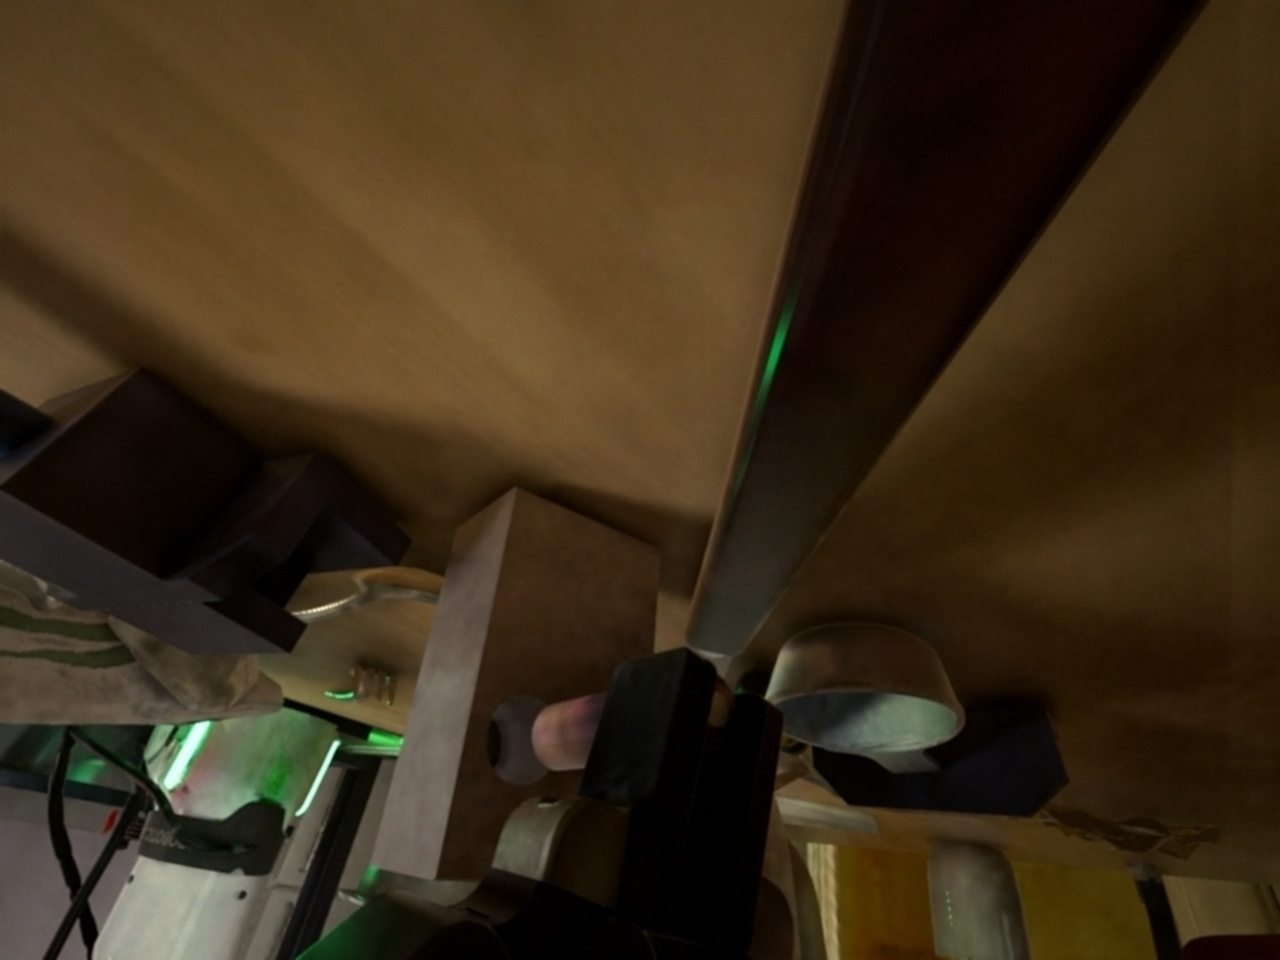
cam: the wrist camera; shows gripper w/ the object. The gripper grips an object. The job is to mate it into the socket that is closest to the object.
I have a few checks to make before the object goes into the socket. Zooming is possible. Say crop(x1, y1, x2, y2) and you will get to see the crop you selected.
crop(430, 640, 620, 830)
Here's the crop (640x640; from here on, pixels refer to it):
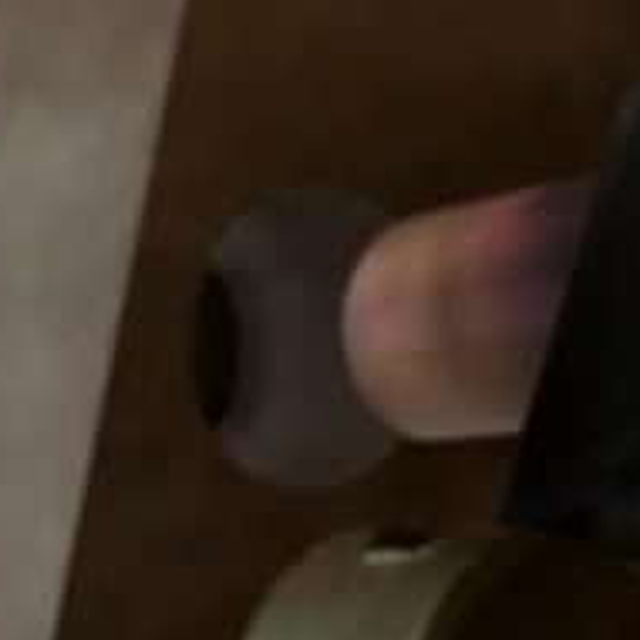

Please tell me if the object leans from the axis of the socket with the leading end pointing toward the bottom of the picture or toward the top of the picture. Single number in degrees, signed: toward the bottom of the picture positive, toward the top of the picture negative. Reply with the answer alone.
1

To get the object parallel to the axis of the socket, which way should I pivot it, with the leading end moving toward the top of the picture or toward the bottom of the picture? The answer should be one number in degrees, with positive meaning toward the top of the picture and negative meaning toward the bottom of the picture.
1

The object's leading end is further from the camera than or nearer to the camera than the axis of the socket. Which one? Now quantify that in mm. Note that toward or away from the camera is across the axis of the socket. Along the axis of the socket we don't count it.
further, 2.2 mm

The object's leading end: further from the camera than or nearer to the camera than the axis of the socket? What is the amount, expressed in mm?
further, 2.2 mm
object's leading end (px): (429, 324)
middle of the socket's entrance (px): (317, 332)
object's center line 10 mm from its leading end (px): (513, 310)
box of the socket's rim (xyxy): [188, 184, 436, 490]
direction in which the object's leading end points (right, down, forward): [-0.64, 0.38, 0.67]
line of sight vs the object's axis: 33°
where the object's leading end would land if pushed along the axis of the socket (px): (345, 335)
